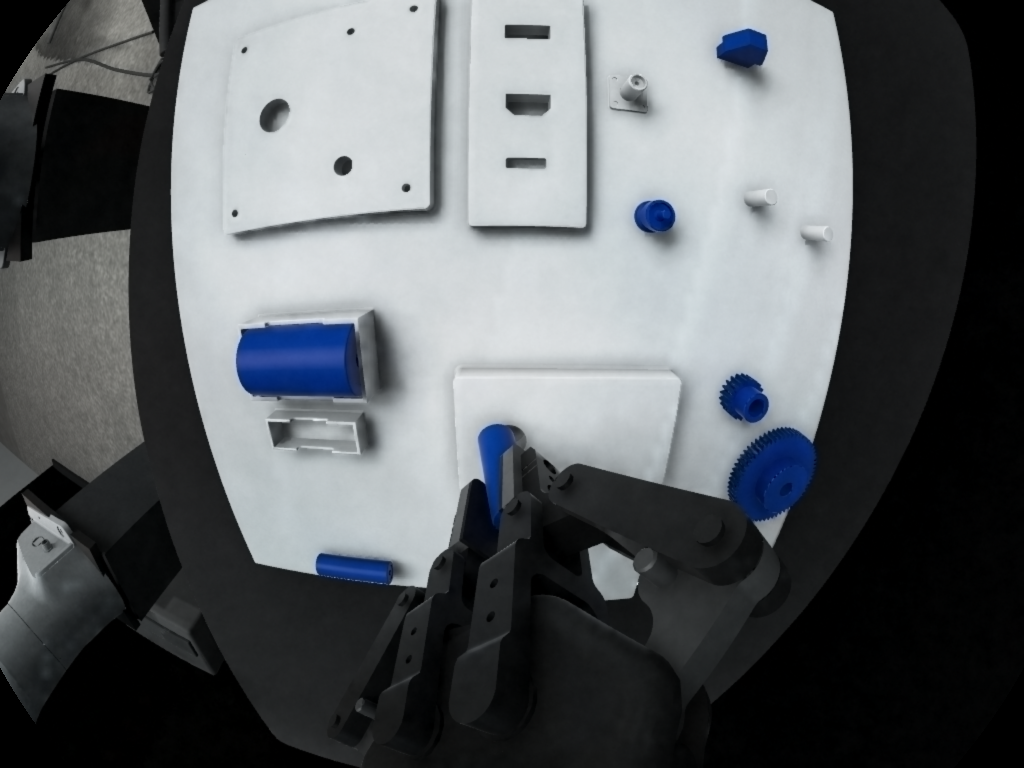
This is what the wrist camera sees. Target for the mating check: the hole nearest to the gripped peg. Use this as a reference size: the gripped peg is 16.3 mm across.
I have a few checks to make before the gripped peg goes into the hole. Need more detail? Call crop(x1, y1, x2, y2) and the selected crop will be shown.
crop(430, 360, 540, 470)
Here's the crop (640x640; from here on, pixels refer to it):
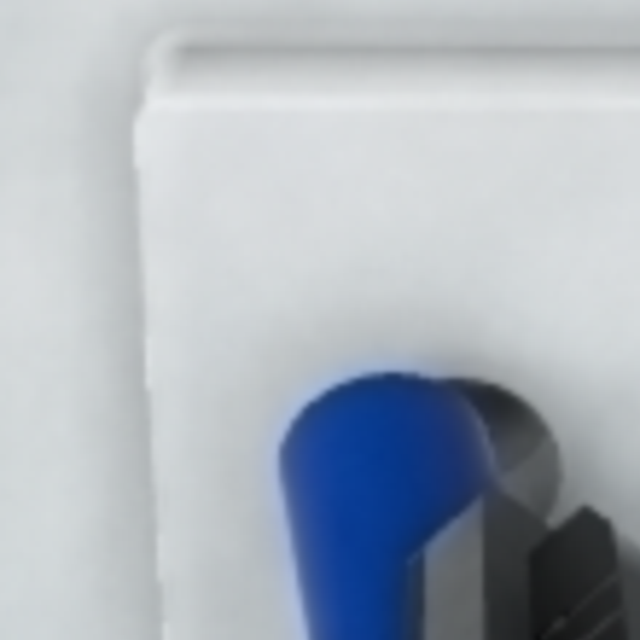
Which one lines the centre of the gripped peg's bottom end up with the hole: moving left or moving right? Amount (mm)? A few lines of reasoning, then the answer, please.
Leading end at (382, 455), hole at (455, 474)
Gap along the axis ≈ 5.6 mm
Pushed straight in, it lands at (385, 422)
Its miss has a component of 72.9 px left
Scale that way ≈ 12.59 px/mm
Offset = 72.9 / 12.59 = 5.8 mm
=> Right, 5.8 mm
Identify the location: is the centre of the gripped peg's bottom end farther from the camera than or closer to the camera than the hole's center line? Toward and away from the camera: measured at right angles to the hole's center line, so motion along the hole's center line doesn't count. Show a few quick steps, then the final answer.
Leading end at (382, 455), hole at (455, 474)
Gap along the axis ≈ 5.6 mm
Pushed straight in, it lands at (385, 422)
Its miss has a component of 49.0 px closer to the camera
Scale that way ≈ 11.11 px/mm
Offset = 49.0 / 11.11 = 4.4 mm
=> Closer
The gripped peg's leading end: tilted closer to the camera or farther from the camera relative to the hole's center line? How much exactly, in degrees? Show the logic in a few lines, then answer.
Leading end at (382, 455)
10 mm back along its center line: (401, 536)
If it were straight, that would be at (377, 519)
The difference has a component of 18.0 px farther from the camera
At about 11.8 px/mm, that's 18.0 / 11.8 = 1.5 mm
Its rear end leans asin(1.5 / 10) = 9° that way, so its leading end points closer to the camera
=> Closer, 9°
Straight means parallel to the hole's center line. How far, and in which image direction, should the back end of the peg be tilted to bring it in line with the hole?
10° to the left
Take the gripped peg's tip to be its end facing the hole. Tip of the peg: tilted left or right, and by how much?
Left by 10°
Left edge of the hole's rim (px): (350, 469)
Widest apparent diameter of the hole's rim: 211 px
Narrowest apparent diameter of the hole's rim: 183 px
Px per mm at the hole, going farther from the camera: 11.0
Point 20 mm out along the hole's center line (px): (453, 605)
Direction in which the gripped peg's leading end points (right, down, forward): [-0.17, -0.49, 0.86]
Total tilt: 14°
